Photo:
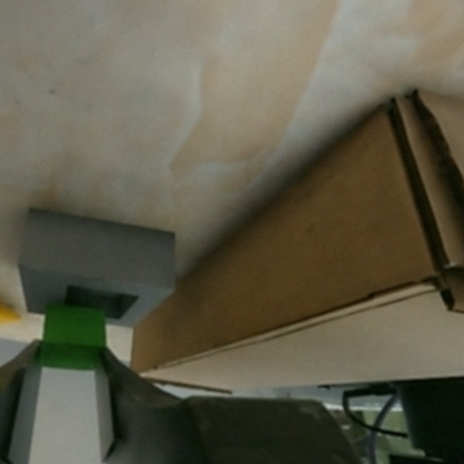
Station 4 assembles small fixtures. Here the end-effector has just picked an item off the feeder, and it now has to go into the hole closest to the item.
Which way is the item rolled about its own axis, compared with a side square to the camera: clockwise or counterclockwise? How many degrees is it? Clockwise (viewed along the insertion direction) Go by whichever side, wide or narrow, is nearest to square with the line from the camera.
Clockwise, 8 degrees
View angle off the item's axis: 57 degrees
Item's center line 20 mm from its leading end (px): [70, 354]
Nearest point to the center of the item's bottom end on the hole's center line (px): [96, 315]
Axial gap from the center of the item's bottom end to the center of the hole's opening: 6 mm
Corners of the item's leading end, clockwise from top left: [45, 303], [105, 310], [92, 338], [42, 333]
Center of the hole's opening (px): [97, 304]
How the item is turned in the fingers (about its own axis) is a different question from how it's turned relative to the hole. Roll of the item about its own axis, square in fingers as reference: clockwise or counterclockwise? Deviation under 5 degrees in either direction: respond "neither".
Clockwise
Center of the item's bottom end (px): [71, 322]
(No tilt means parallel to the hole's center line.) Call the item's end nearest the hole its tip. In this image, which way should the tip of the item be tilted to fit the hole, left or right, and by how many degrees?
Right, 5 degrees
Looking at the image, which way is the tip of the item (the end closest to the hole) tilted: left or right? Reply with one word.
left
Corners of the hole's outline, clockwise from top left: [67, 284], [140, 296], [119, 320], [62, 311]
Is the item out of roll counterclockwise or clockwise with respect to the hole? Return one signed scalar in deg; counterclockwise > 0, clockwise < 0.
-2
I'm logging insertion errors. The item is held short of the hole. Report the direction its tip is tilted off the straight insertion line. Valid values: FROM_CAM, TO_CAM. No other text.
FROM_CAM
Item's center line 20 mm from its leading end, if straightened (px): [67, 356]
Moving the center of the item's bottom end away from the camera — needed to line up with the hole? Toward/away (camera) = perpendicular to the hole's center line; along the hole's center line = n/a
No
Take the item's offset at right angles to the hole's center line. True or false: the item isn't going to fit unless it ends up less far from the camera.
True
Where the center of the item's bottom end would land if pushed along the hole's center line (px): [72, 313]
